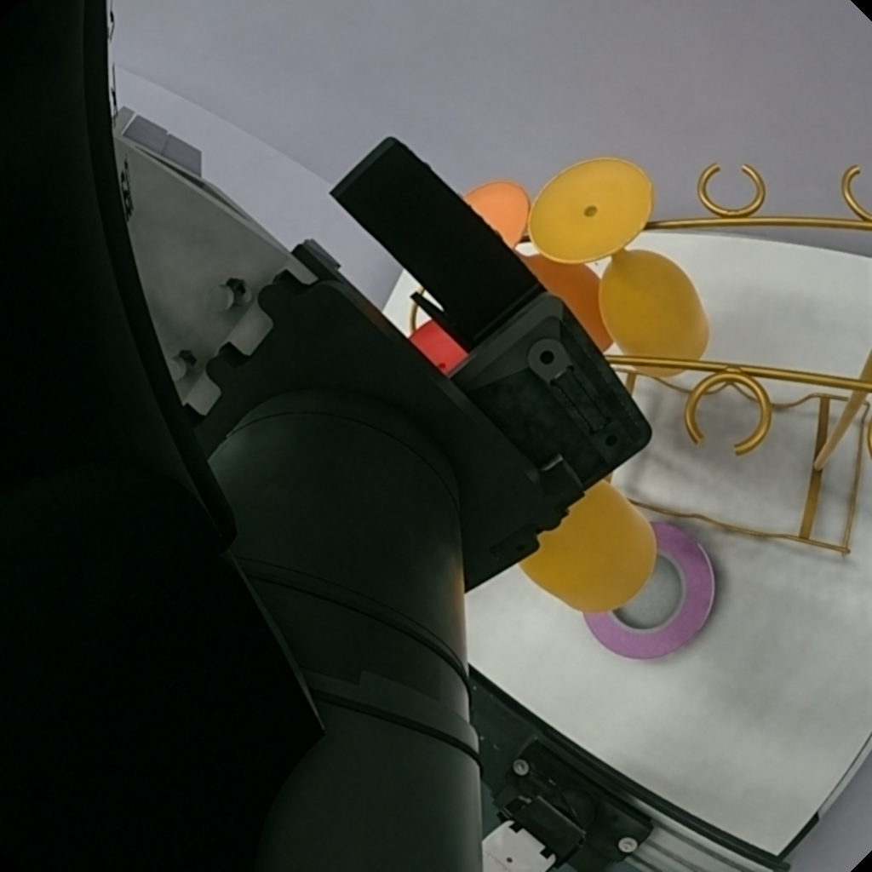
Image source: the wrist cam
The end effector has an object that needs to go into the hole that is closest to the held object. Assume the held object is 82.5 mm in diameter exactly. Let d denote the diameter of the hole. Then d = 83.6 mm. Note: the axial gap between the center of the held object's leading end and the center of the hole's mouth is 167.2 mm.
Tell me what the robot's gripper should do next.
Swing the object's rear end 3.6 degrees right and 16.1 degrees down in the image, pivoting on its leading end. Move the object 0.010 m left and 0.027 m down in the image. Then guide it straight in.
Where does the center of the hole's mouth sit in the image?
[643, 590]
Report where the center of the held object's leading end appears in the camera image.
[601, 556]
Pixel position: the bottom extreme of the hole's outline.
[646, 629]
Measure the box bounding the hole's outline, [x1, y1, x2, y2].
[607, 551, 681, 629]
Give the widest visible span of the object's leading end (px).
117
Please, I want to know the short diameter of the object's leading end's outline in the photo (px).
96
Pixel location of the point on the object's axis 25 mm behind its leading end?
[586, 544]
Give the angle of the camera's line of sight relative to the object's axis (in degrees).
31.0
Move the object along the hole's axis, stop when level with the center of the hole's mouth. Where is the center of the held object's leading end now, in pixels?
[650, 564]
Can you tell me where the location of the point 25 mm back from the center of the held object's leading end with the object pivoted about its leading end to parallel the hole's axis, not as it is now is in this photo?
[589, 554]
